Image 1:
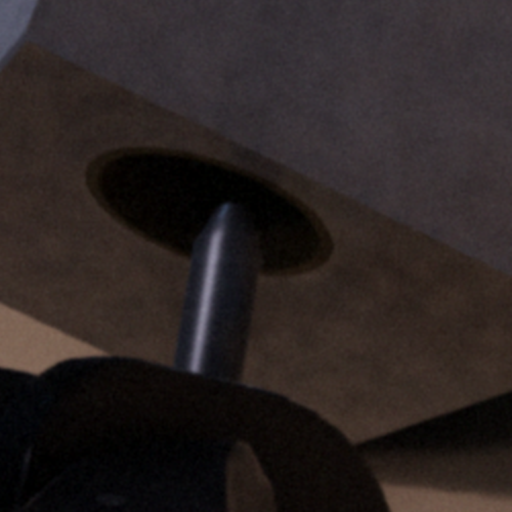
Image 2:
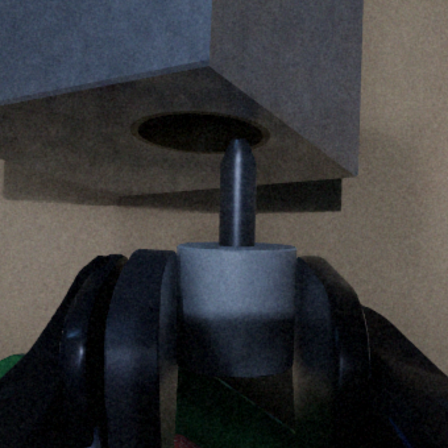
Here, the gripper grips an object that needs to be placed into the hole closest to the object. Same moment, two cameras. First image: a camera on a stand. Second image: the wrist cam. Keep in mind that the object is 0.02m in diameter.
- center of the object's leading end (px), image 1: (235, 206)
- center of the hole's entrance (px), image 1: (207, 213)
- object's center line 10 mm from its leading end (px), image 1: (217, 315)
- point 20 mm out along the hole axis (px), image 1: (138, 410)
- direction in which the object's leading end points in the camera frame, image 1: [0.20, -0.94, 0.28]
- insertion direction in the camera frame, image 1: [0.36, -0.85, 0.38]
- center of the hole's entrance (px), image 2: (200, 134)
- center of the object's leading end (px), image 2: (239, 138)
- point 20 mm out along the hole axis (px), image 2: (195, 252)
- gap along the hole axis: 0.002 m
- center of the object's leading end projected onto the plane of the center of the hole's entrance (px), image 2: (239, 129)
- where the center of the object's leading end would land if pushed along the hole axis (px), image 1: (240, 191)

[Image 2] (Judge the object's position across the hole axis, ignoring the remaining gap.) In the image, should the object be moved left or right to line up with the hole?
Left

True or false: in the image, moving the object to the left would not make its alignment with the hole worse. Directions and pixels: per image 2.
True

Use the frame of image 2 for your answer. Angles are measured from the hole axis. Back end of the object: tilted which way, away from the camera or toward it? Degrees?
Away from the camera, 11.6°

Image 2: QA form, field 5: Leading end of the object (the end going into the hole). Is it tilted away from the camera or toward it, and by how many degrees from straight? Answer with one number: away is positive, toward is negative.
-11.6°

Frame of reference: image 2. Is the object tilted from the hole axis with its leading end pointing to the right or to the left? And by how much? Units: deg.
1.6 degrees left

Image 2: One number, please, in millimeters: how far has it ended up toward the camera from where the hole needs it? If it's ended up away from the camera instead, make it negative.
+4 mm

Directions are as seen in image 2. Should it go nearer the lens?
No
